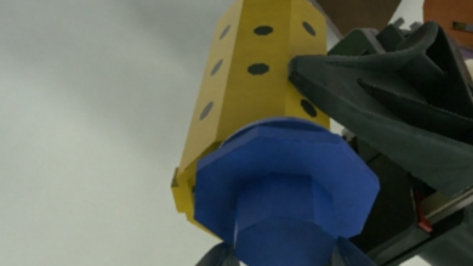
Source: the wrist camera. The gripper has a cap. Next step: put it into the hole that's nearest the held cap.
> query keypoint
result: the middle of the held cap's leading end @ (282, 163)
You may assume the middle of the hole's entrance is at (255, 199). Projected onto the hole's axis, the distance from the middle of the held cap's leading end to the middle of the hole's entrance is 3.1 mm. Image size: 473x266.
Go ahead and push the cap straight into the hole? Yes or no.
No. Tilt the cap's rear end 4° to the left and 5° toward the viewer, pivoting on its leading end. Move the cap 6.8 mm to the left and 18.3 mm away from the viewer. Then slide it straight in.
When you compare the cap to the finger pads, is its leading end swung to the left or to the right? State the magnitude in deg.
1° right
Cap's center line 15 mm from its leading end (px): (283, 204)
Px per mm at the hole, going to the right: 3.3
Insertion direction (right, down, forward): [0.06, -0.68, 0.73]
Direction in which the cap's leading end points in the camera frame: [0.00, -0.75, 0.67]
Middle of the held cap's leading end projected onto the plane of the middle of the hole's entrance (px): (282, 155)
